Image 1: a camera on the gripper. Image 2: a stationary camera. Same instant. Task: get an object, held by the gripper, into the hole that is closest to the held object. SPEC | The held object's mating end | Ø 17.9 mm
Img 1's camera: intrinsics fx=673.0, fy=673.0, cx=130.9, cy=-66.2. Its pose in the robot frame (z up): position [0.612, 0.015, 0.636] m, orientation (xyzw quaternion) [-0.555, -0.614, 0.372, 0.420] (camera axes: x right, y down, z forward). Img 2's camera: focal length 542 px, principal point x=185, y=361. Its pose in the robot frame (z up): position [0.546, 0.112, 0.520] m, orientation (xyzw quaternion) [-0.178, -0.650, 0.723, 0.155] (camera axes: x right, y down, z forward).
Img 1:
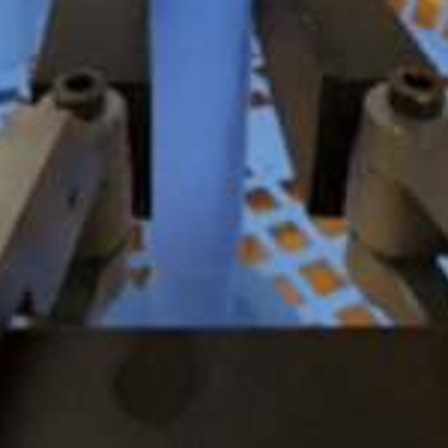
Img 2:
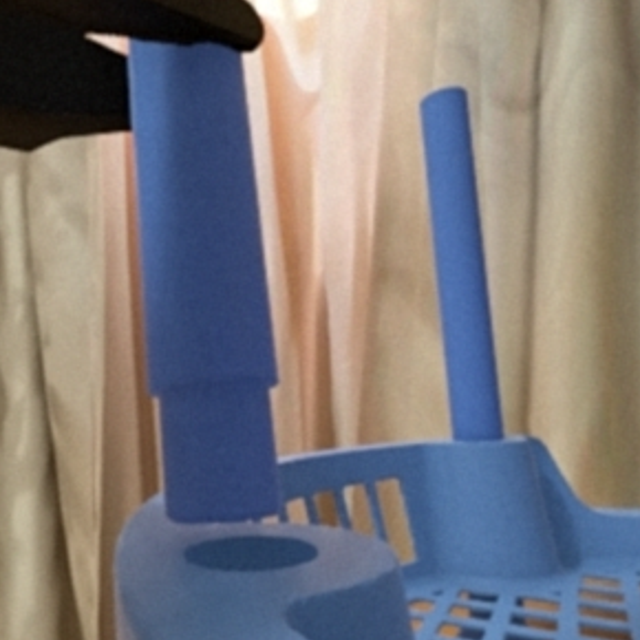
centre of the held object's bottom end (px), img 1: x=191, y=308
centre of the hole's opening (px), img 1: x=221, y=324
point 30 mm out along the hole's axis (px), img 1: x=242, y=223
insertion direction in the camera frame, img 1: [-0.10, 0.92, 0.37]
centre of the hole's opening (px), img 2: x=250, y=551
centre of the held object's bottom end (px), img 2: x=224, y=518
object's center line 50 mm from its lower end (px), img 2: x=198, y=219
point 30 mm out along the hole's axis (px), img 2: x=236, y=339
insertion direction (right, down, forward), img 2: [0.06, 0.99, -0.09]
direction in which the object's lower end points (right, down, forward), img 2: [0.07, 0.97, -0.22]
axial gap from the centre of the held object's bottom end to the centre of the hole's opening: 3.4 mm
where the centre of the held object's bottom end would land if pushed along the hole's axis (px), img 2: x=225, y=541
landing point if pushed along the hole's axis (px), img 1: x=189, y=319
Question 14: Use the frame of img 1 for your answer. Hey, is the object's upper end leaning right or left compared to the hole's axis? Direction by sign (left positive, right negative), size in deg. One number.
7
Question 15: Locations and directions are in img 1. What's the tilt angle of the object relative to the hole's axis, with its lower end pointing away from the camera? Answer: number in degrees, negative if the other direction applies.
-1
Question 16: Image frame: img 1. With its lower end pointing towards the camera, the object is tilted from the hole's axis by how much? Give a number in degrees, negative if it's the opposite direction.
1
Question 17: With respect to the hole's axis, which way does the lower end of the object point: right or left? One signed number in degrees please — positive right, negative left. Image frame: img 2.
2
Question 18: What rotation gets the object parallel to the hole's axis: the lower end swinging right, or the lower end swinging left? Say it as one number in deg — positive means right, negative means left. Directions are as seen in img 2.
-2
